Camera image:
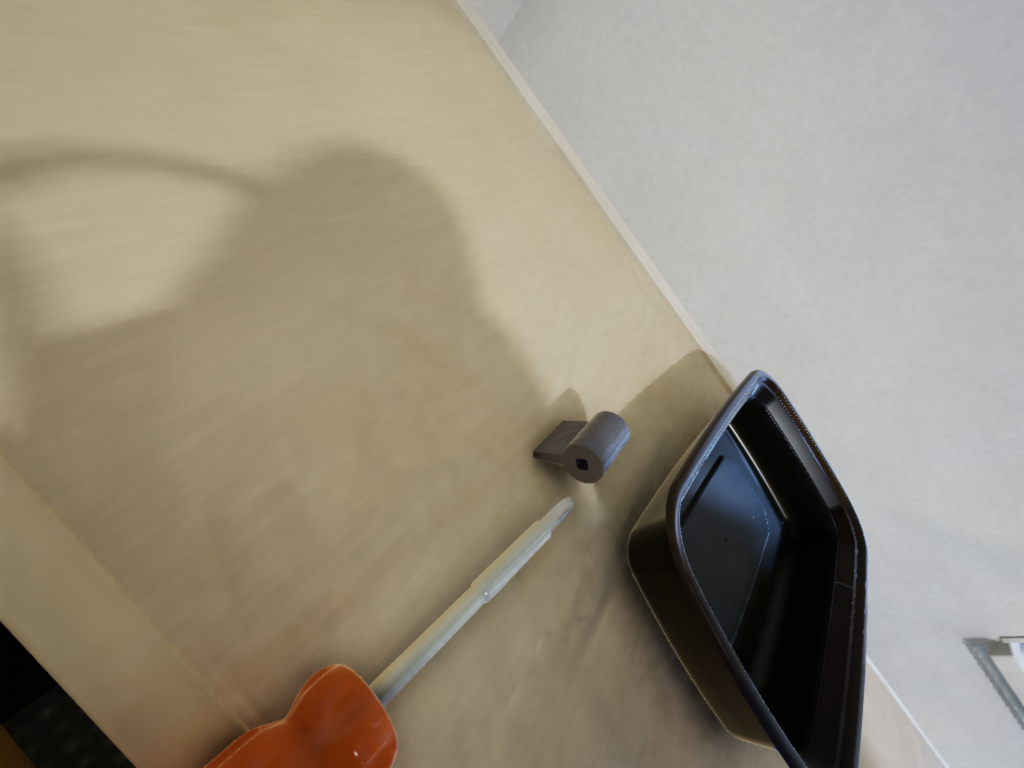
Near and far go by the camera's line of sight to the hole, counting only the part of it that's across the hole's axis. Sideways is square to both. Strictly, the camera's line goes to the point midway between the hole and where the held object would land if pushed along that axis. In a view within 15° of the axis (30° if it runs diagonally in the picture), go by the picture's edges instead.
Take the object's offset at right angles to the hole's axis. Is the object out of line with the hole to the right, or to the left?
right

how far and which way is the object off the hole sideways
6 mm right

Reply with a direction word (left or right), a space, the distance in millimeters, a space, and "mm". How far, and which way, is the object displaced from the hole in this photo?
right 6 mm

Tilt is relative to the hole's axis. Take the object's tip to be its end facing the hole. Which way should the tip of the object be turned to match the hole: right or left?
Left

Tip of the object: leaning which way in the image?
Right
